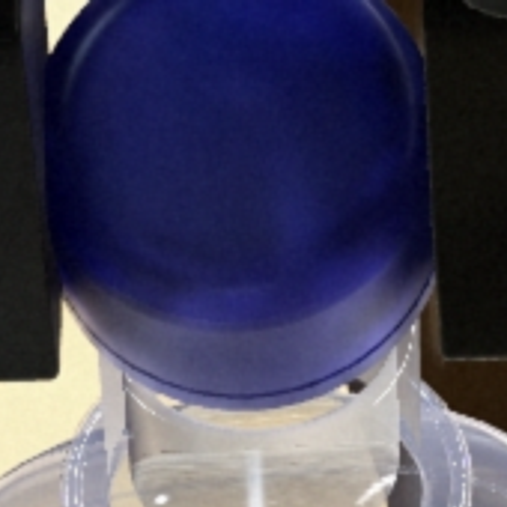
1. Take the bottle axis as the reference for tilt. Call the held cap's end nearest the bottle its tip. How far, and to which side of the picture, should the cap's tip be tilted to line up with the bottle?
2° to the left
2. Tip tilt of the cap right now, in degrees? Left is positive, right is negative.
-2°
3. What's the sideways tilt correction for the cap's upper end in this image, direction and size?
Right, 2°
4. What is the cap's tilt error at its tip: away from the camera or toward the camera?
The tip is off by 25° away from the camera.
